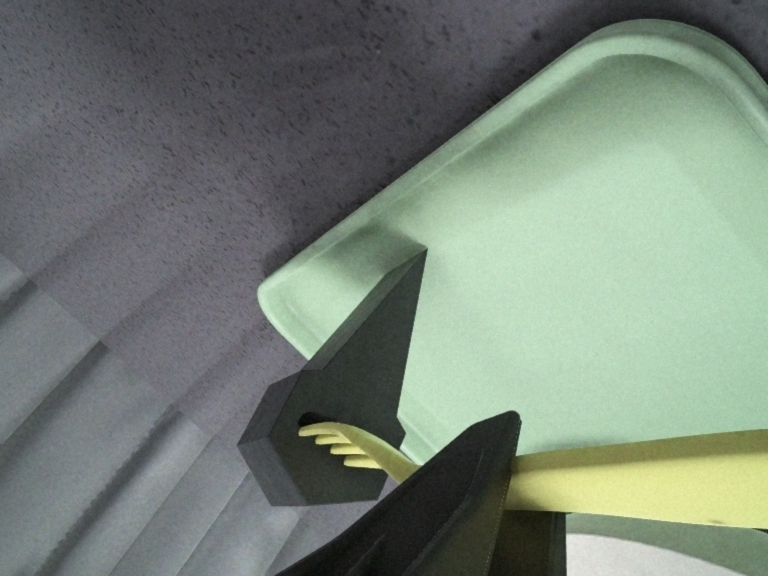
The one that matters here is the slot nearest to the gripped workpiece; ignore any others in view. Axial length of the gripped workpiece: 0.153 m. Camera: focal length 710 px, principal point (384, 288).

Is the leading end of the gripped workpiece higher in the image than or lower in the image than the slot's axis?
Lower
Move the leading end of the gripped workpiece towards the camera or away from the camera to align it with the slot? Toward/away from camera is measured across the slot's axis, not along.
Away
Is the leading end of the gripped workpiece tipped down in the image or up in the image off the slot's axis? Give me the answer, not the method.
Up
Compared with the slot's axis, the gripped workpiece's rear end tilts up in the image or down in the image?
Down
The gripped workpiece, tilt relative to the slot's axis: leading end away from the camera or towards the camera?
Towards
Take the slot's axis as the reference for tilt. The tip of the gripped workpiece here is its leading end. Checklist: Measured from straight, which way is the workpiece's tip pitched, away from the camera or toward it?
The tip is pitched 7.9° toward the camera.
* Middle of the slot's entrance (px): (340, 435)
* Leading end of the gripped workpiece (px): (324, 445)
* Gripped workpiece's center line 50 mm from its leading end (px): (427, 440)
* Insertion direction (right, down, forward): [-0.45, 0.26, 0.85]
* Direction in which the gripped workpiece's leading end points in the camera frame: [-0.58, 0.20, 0.79]
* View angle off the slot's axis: 23.9°
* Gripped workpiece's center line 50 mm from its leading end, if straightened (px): (402, 430)
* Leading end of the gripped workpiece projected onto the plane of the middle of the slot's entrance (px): (321, 446)
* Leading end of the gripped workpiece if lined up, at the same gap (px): (343, 434)
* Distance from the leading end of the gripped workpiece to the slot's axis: 7 mm
